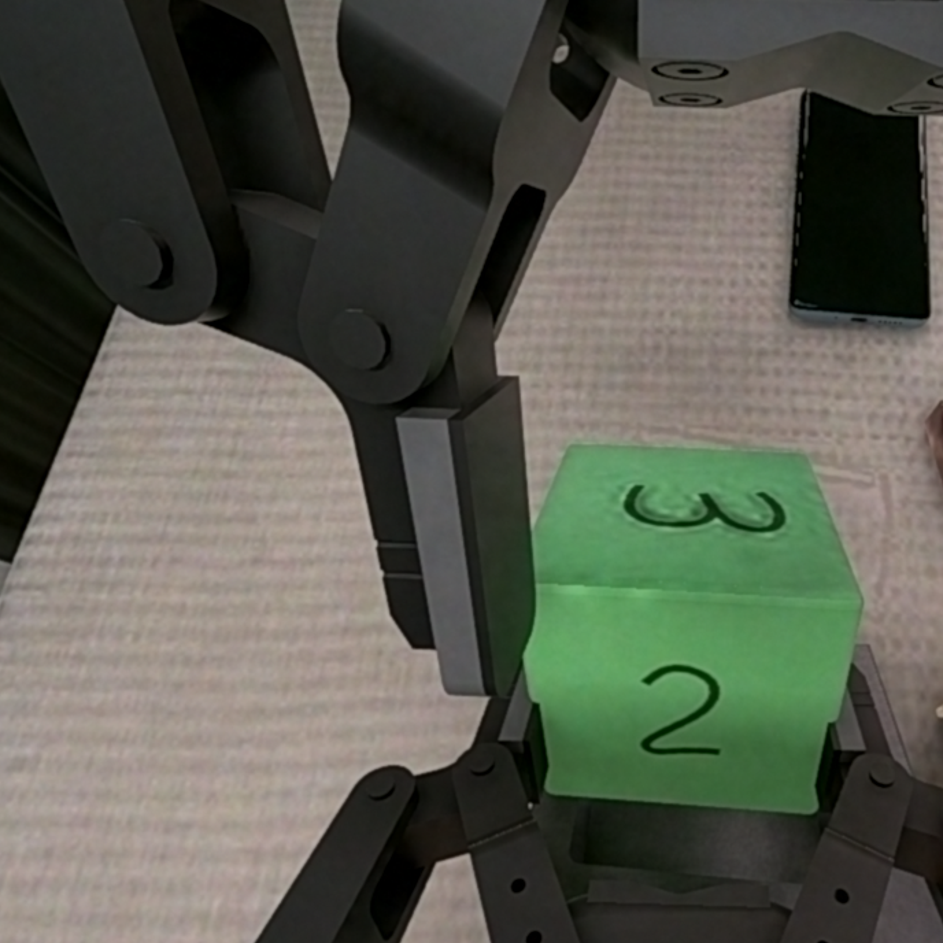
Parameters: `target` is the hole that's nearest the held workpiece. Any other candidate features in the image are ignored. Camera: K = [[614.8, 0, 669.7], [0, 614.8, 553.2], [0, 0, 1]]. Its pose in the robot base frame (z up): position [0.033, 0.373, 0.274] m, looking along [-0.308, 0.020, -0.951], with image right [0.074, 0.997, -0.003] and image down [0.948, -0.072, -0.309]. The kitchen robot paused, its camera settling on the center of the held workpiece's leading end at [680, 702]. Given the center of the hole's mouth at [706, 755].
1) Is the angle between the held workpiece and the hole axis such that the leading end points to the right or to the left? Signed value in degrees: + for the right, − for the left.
0
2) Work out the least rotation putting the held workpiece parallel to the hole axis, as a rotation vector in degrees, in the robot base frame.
[0, 1, 0]
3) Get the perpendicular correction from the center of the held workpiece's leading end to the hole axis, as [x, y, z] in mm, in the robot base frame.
[6.1, 7.7, 4.3]
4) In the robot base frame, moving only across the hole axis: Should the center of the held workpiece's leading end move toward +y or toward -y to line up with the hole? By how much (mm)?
+y, 7.7 mm
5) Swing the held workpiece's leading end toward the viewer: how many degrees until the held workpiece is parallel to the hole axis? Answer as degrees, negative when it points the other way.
-1
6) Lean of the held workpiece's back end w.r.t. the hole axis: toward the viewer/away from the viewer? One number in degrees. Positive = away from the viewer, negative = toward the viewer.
1
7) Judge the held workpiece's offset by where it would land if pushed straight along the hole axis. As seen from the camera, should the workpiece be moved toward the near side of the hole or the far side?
near
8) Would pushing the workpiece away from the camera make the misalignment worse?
Yes
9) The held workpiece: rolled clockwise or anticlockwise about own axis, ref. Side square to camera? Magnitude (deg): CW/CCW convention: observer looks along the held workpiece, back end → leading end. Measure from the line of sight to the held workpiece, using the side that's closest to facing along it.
0°
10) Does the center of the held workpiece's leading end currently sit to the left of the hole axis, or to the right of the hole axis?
left
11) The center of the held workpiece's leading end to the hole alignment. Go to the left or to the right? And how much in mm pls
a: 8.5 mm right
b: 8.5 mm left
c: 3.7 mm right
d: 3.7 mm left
a
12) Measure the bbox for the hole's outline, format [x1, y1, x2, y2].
[564, 663, 854, 886]
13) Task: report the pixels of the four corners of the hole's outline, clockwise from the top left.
[602, 663], [808, 669], [854, 886], [564, 875]
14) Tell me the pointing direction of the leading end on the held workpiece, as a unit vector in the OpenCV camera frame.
[-0.01, 0.84, 0.54]
